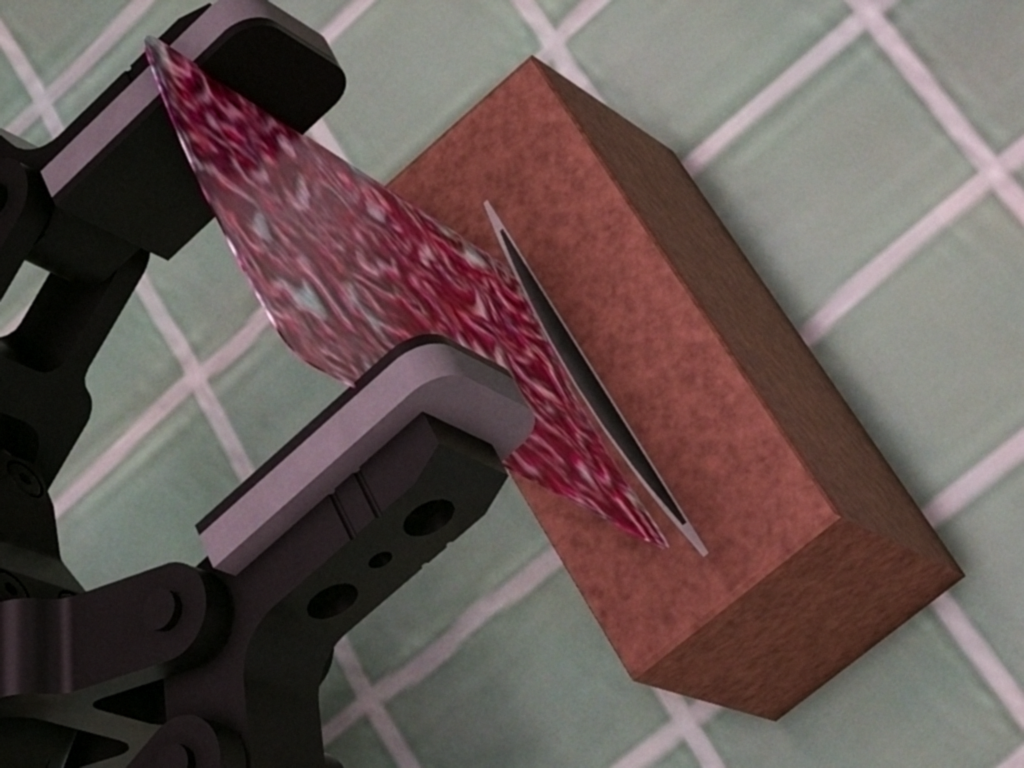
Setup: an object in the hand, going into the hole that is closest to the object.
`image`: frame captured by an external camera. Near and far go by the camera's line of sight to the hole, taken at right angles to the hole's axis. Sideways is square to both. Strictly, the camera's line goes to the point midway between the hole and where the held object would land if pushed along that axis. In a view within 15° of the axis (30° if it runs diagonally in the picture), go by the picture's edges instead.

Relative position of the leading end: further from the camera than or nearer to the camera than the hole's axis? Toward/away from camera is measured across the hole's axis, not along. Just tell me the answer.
Nearer

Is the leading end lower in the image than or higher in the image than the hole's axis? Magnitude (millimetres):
4.1 mm lower

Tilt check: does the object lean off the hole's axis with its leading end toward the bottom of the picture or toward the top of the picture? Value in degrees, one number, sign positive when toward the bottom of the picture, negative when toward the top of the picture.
3

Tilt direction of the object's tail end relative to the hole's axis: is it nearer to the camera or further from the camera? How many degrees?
5 degrees further
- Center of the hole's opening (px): (583,376)
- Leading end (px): (587,409)
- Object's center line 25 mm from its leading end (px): (492,353)
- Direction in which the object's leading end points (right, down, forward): [0.54, 0.31, 0.78]
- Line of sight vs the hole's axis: 32 degrees
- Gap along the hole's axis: 6.3 mm
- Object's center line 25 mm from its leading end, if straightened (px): (499,368)
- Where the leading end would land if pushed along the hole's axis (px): (608,419)
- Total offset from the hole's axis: 8.2 mm
